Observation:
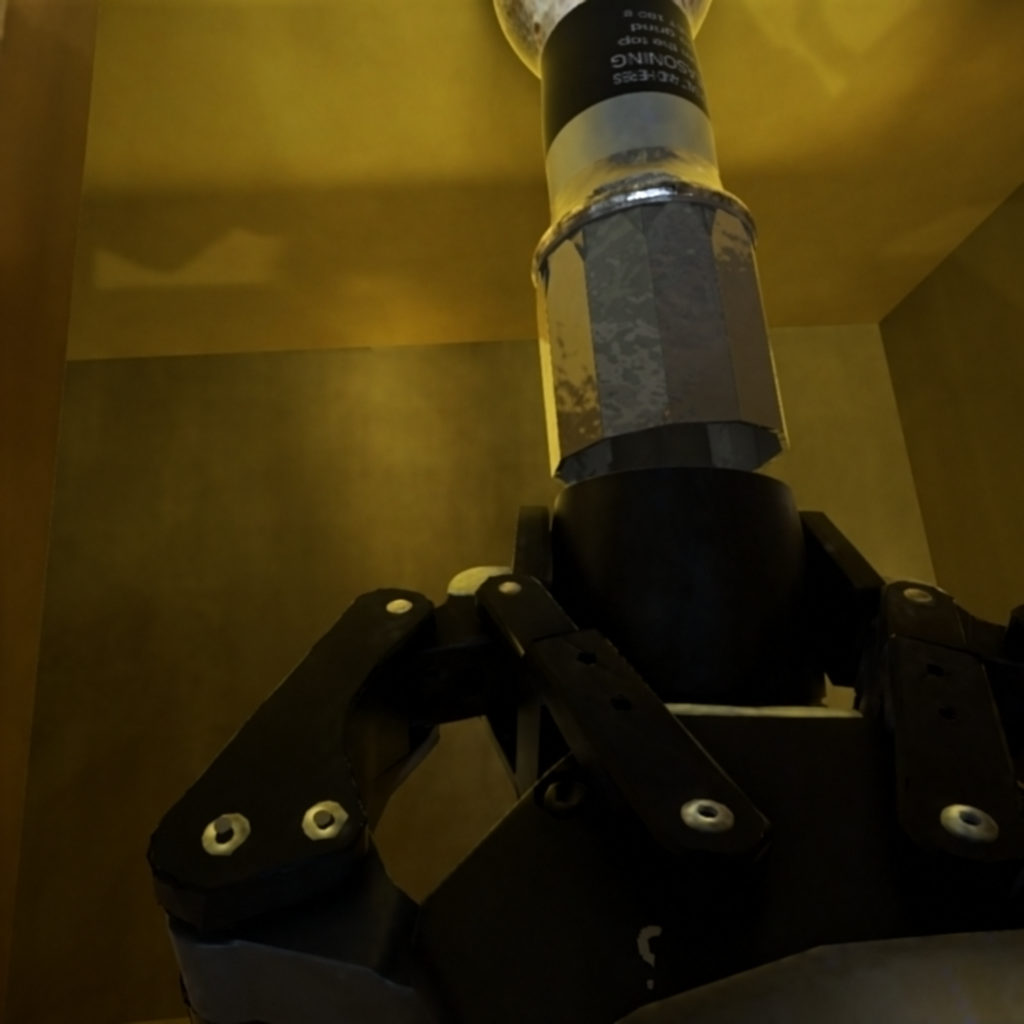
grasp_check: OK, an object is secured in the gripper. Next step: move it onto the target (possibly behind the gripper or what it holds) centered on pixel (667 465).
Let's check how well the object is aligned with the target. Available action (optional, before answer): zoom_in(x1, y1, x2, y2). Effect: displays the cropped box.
zoom_in(490, 390, 900, 800)
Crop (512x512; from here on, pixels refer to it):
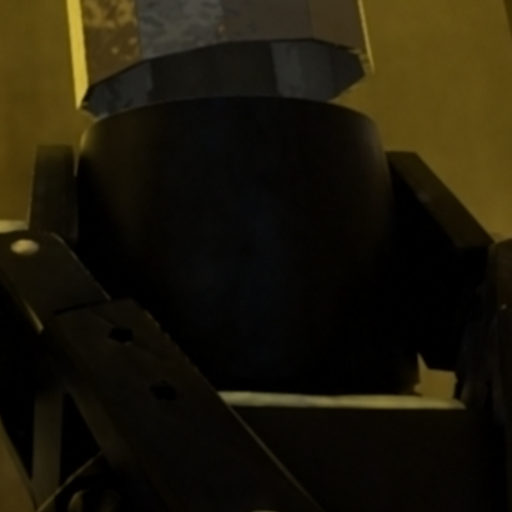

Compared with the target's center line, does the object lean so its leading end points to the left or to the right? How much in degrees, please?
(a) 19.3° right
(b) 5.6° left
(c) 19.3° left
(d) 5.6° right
d

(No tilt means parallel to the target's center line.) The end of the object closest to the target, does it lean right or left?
It leans right.

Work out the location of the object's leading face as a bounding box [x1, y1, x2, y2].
[81, 93, 379, 166]

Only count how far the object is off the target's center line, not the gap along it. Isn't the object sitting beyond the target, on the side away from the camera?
Yes

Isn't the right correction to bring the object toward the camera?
Yes

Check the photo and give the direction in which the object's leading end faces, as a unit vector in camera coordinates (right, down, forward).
[0.02, -0.97, 0.23]

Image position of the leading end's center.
[225, 135]

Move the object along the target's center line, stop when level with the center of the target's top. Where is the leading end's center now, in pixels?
[221, 104]

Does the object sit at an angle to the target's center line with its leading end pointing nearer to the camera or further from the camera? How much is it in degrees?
Nearer, 0.2°

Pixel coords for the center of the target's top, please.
[221, 93]
